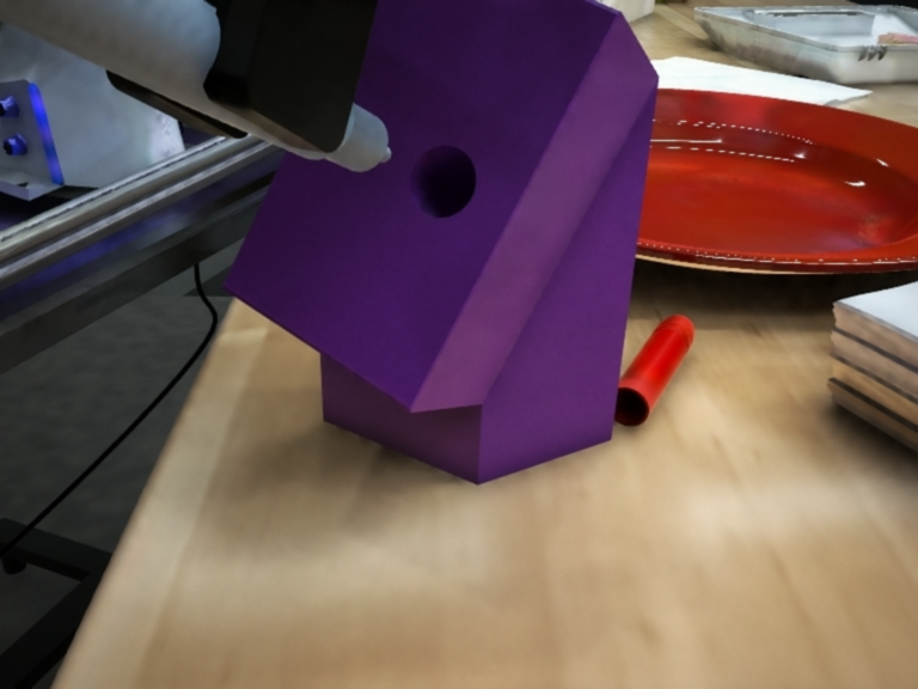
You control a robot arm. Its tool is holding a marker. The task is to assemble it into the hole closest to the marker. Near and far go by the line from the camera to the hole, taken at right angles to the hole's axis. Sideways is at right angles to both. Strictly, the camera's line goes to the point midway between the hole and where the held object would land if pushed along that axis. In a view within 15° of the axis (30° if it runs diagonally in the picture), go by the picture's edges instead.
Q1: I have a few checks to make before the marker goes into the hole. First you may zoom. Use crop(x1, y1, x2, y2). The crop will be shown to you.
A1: crop(320, 50, 530, 260)
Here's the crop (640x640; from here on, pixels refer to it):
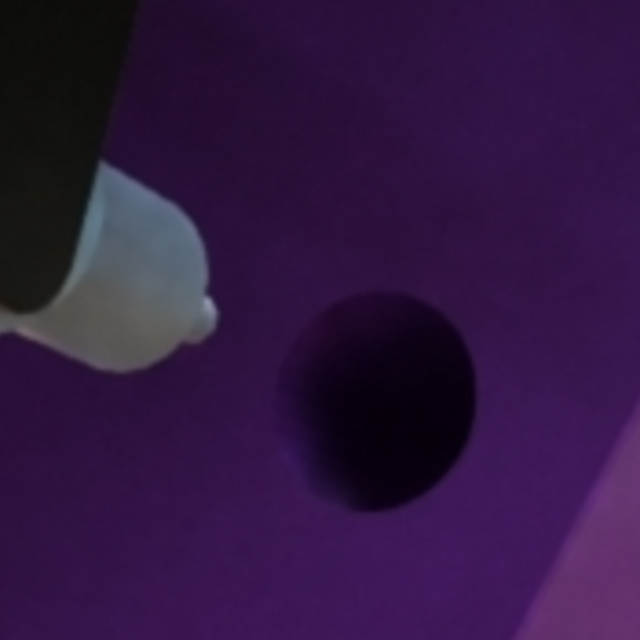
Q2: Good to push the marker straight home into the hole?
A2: Yes. It's lined up and straight, so push it straight in.
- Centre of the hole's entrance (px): [373, 401]
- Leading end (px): [203, 322]
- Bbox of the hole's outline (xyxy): [273, 291, 476, 512]
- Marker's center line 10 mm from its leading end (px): [117, 277]
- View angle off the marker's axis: 29°
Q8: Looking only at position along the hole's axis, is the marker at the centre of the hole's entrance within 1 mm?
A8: No
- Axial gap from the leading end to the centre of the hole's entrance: 23.7 mm
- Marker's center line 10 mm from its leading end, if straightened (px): [114, 281]
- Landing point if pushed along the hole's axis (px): [374, 403]
